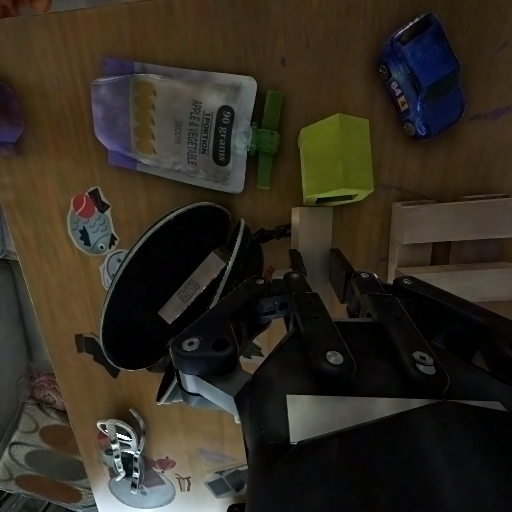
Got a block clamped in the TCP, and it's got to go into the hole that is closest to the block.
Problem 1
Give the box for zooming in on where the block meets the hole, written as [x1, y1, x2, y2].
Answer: [270, 150, 410, 290]
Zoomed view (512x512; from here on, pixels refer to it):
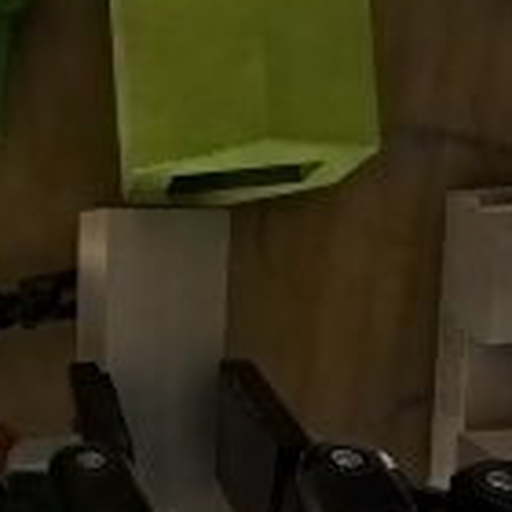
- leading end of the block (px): (153, 209)
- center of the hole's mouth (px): (240, 179)
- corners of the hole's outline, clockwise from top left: (173, 175), (326, 160), (301, 182), (163, 195)
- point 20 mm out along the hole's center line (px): (248, 290)
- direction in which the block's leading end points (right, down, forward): [0.00, -0.99, -0.16]
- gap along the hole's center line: 2.7 mm
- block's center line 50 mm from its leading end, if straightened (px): (171, 474)
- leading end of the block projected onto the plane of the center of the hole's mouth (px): (152, 195)
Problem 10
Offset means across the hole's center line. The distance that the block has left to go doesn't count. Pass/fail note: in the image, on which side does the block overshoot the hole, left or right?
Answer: Left
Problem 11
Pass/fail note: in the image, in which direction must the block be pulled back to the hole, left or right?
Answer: Right
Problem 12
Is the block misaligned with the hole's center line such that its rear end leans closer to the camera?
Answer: no
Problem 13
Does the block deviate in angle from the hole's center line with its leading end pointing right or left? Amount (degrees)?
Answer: right, 6.2 degrees
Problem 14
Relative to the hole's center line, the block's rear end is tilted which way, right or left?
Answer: left
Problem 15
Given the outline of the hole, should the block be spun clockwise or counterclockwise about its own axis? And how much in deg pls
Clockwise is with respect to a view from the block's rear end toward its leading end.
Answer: counterclockwise, 20.0 degrees
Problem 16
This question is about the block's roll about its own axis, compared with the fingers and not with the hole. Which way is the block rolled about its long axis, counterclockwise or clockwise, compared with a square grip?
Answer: clockwise
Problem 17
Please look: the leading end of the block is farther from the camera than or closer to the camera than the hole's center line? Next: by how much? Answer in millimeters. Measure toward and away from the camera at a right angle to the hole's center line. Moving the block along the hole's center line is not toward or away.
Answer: Can't tell exactly from this view: probably between 2.0 mm closer and 10.0 mm farther. I'd look again from closer, or from another side.
